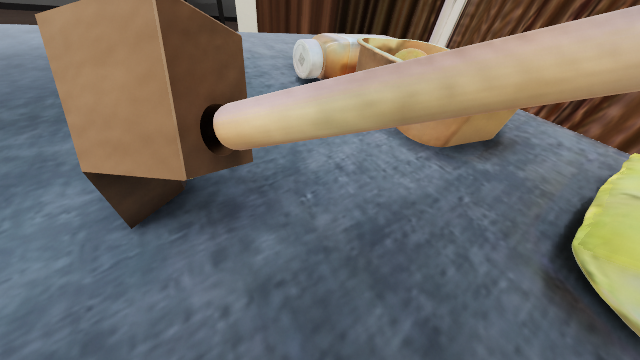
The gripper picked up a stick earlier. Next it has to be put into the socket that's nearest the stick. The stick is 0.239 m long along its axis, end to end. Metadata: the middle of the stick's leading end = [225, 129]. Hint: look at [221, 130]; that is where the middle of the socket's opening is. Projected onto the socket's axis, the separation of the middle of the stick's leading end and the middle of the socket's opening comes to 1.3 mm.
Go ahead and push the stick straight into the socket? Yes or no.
No. Tilt the stick's rear end 8 degrees toward the bottom of the picture, pivoting on its leading end. Then guide it straight in.
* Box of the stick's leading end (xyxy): [209, 109, 238, 148]
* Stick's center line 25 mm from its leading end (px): [291, 116]
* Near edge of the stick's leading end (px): [210, 129]
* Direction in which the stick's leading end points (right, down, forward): [-0.94, 0.07, 0.32]
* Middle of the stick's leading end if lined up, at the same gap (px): [225, 130]
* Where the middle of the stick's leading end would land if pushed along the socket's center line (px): [221, 129]
